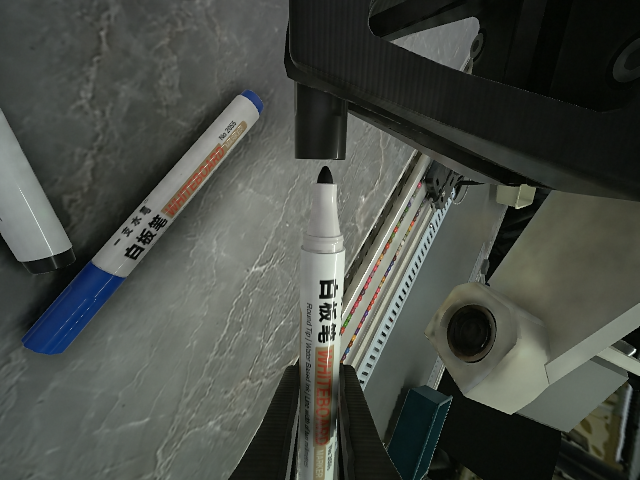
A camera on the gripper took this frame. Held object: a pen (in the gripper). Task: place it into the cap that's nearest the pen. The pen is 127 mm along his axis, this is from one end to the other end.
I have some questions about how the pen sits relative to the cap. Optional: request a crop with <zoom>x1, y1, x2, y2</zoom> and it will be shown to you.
<zoom>260, 130, 380, 250</zoom>
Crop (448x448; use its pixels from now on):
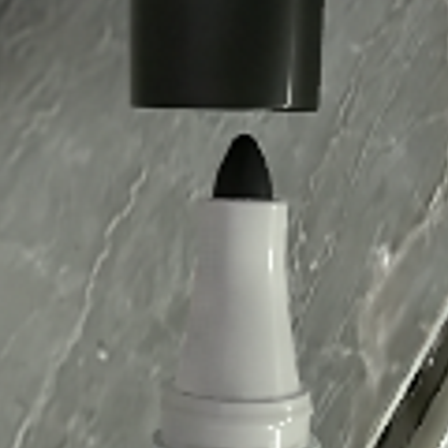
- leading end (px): [244, 133]
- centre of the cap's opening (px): [224, 109]
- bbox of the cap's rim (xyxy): [141, 107, 306, 111]
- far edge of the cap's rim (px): [224, 109]
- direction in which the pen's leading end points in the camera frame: [0.03, -0.97, -0.25]
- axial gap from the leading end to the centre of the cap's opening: 1.6 mm
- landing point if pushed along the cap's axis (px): [245, 110]

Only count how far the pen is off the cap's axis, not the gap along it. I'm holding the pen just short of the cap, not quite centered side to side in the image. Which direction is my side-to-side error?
Rightward.

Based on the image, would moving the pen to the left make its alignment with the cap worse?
No

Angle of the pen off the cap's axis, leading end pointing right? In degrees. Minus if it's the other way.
0.3

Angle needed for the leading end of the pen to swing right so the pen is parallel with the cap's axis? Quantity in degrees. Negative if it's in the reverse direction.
-0.3
